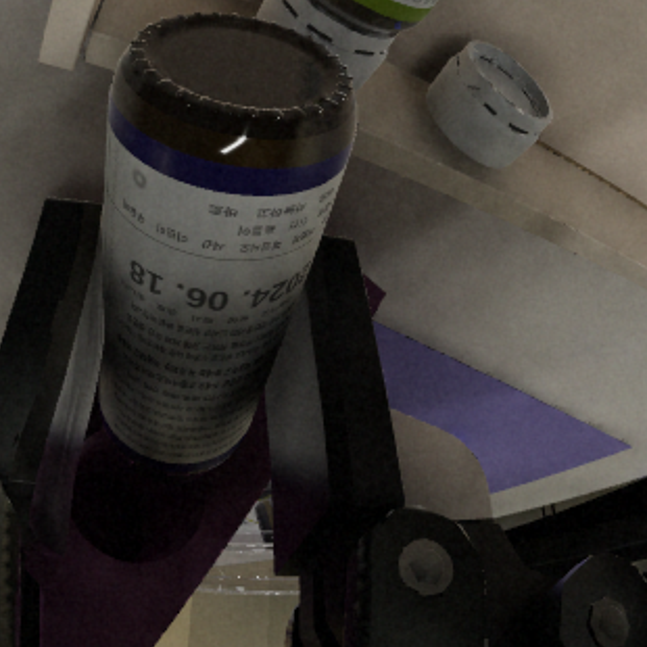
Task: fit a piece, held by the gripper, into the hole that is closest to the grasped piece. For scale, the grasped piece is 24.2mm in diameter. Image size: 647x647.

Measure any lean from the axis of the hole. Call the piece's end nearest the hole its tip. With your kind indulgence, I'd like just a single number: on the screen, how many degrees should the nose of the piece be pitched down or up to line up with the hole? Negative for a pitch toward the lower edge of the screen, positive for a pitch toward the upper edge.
+11°
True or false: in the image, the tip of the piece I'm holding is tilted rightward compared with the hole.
True
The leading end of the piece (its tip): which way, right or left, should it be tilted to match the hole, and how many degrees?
Left, 13°
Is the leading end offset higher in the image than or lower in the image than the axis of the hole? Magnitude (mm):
Higher, 9.2 mm
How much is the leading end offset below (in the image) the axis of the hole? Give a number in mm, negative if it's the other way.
-9.2
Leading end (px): x=169, y=436
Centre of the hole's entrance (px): x=137, y=491
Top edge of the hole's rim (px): x=139, y=423
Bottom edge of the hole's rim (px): x=135, y=562
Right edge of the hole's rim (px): x=205, y=497
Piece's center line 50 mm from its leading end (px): x=212, y=216
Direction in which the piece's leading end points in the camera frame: [-0.12, 0.66, 0.75]
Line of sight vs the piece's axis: 29°
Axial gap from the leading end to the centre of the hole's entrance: 4.5 mm
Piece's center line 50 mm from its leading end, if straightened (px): x=316, y=296
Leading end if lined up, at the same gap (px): x=144, y=485
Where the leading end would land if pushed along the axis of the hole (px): x=161, y=443
